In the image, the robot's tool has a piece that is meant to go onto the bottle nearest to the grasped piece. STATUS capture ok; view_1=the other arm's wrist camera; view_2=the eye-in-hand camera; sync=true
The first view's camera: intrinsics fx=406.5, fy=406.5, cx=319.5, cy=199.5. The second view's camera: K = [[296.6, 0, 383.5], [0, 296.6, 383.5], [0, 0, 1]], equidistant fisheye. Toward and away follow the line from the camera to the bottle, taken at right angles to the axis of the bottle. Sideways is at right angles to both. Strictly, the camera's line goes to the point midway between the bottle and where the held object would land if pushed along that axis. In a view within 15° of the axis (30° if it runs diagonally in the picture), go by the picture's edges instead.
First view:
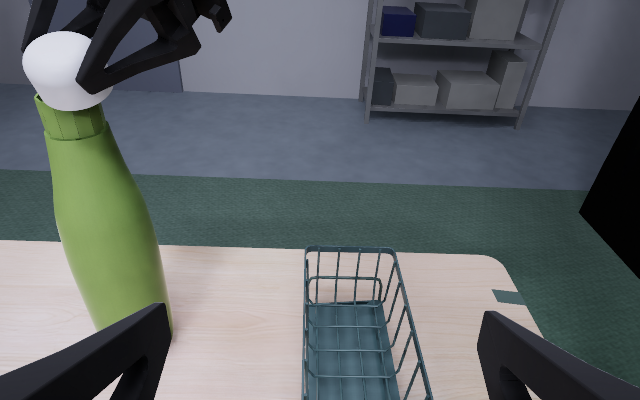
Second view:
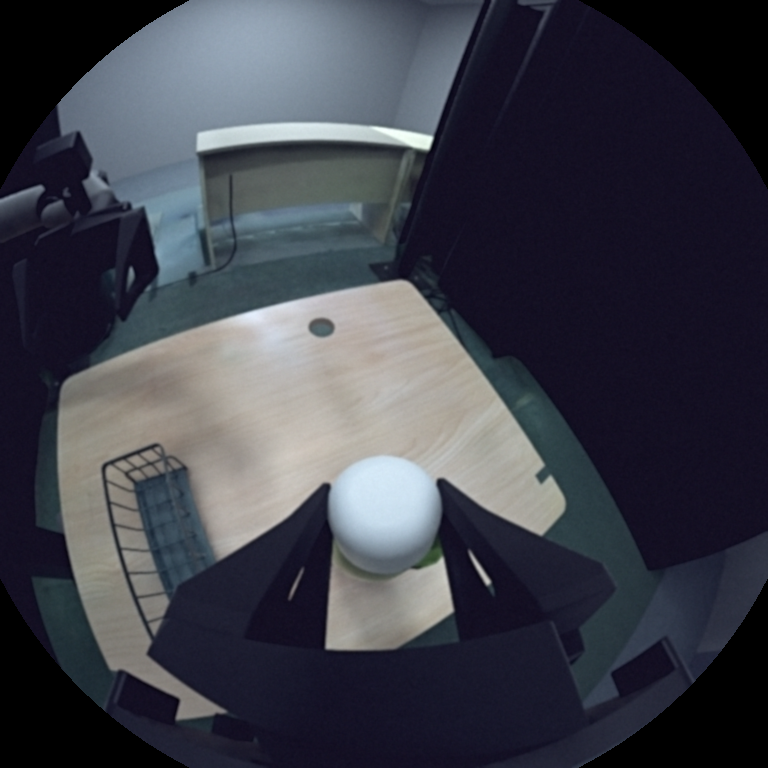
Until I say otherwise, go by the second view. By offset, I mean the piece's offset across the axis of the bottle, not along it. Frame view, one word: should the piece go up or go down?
down
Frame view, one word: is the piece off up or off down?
up
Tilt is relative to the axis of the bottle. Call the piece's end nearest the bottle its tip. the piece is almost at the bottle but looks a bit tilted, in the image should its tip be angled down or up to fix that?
its tip should be angled up.
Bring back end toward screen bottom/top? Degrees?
Toward screen bottom, 22°
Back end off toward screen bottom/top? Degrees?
Toward screen top, 22°
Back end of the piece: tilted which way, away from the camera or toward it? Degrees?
Toward the camera, 7°
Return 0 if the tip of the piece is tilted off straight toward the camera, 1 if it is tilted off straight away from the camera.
1
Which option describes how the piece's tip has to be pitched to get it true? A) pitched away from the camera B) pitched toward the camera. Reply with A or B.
B
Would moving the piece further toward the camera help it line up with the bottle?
No
